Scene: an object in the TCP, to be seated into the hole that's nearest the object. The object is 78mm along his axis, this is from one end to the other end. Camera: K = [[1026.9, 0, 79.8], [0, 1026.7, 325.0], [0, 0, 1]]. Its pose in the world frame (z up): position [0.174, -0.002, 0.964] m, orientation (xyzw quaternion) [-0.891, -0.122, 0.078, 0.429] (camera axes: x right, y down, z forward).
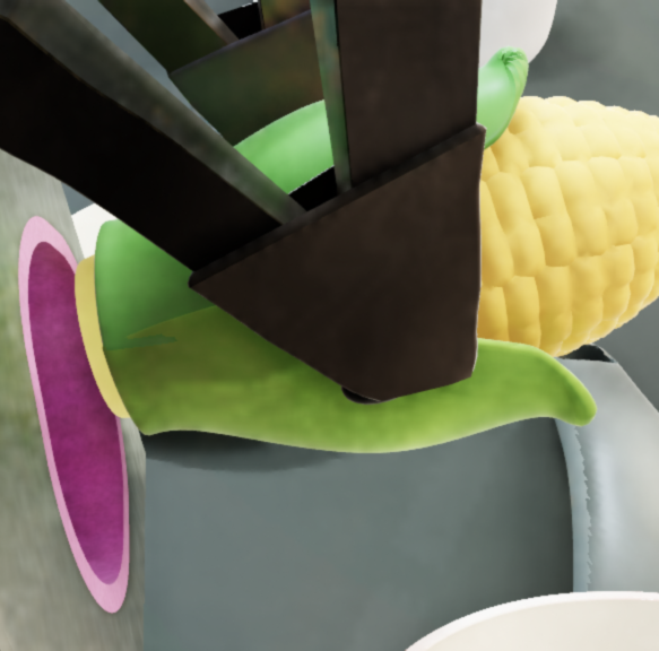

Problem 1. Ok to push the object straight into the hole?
Not yet. Move the object 8.6 mm toward the bottom of the picture and 5.5 mm toward the viewer. Then push it straight in.
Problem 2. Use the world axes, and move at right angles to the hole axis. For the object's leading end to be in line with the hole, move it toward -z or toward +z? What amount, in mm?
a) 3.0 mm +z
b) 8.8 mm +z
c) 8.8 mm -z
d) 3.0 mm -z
d
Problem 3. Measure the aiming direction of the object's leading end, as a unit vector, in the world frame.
[-0.92, -0.25, -0.29]
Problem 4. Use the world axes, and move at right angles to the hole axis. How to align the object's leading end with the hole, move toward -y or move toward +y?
-y
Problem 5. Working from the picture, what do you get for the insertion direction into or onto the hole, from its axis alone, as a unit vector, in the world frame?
[-0.93, -0.26, -0.25]
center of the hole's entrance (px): (83, 407)
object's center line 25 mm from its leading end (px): (278, 295)
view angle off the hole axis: 78°
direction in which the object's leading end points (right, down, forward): [-0.95, 0.24, 0.22]
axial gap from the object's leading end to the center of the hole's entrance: 3.0 mm
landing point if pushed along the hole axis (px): (78, 343)
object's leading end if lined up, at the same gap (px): (105, 403)
